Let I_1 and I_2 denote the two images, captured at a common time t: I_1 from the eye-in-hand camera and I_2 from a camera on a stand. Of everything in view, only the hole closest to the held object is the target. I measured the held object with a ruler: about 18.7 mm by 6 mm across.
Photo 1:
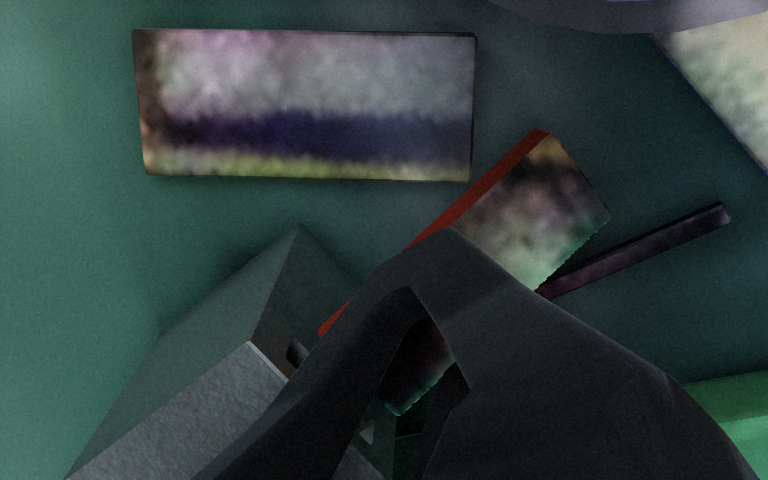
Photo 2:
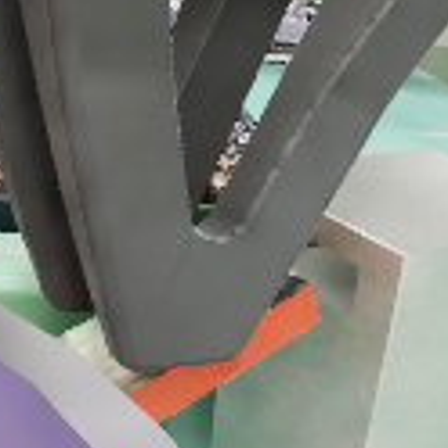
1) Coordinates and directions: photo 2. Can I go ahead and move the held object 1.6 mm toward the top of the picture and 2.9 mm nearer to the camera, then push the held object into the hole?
No. Swing the held object's back end 16° toward the top of the picture and 9° nearer to the camera, pivoting on its leading end. Turn it 10° clockwise, as seen from its back end. Then make that move, and slide it straight in.
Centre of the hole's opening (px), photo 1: (331, 390)
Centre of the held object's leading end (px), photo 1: (357, 375)
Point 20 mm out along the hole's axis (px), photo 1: (433, 317)
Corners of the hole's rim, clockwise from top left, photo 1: (292, 334), (374, 420), (371, 446), (284, 357)
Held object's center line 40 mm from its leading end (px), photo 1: (543, 201)
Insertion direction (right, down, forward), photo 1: [-0.76, 0.58, 0.27]
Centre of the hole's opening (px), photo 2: (302, 261)
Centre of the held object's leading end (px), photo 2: (271, 281)
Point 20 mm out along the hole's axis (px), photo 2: (168, 289)
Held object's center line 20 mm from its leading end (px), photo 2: (140, 357)
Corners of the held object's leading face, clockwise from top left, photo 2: (224, 245), (312, 279), (323, 321), (236, 282)
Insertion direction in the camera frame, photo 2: [0.72, -0.08, 0.69]
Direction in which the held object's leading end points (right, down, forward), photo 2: [0.72, -0.38, 0.58]
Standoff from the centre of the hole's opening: 3.4 mm
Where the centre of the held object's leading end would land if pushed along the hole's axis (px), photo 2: (291, 276)
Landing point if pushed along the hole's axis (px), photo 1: (340, 387)
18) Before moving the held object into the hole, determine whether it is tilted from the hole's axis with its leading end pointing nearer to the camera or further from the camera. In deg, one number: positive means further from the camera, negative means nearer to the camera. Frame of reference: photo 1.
-17
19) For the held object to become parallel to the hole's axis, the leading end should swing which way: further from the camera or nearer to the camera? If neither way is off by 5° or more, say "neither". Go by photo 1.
Further
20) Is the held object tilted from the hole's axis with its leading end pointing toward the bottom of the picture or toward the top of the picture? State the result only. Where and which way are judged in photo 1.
Down
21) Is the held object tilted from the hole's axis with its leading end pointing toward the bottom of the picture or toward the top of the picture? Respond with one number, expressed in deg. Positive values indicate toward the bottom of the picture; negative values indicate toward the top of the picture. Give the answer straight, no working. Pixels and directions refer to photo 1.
7
